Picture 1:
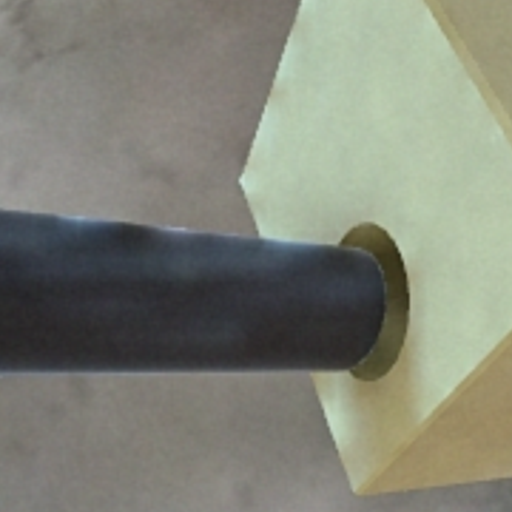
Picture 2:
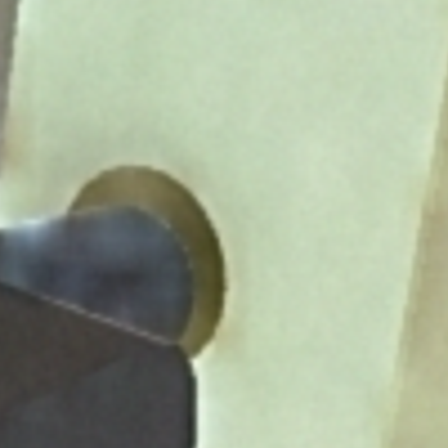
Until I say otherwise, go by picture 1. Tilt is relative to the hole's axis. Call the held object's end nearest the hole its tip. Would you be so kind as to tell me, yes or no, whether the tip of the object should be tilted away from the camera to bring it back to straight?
No

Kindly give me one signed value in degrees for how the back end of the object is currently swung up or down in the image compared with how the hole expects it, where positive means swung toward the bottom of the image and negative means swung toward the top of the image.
-8°
